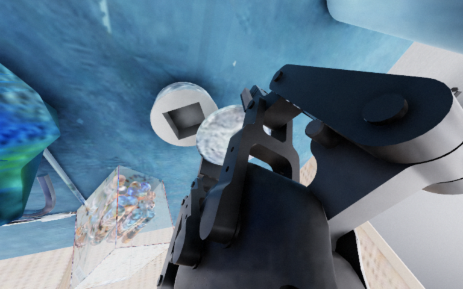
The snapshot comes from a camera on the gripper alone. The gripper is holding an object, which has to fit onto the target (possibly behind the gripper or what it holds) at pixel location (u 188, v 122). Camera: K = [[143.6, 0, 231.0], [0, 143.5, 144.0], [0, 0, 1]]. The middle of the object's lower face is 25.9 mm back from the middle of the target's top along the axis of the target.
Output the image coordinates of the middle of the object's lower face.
(233, 138)
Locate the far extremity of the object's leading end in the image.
(237, 160)
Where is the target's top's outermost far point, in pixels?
(198, 145)
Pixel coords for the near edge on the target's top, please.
(173, 90)
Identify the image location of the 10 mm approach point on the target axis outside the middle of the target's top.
(189, 129)
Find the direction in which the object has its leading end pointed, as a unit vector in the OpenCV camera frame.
[-0.22, -0.68, 0.70]
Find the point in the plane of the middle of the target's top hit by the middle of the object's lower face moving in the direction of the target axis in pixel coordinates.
(226, 121)
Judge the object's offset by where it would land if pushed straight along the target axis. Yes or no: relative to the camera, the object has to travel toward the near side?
Yes
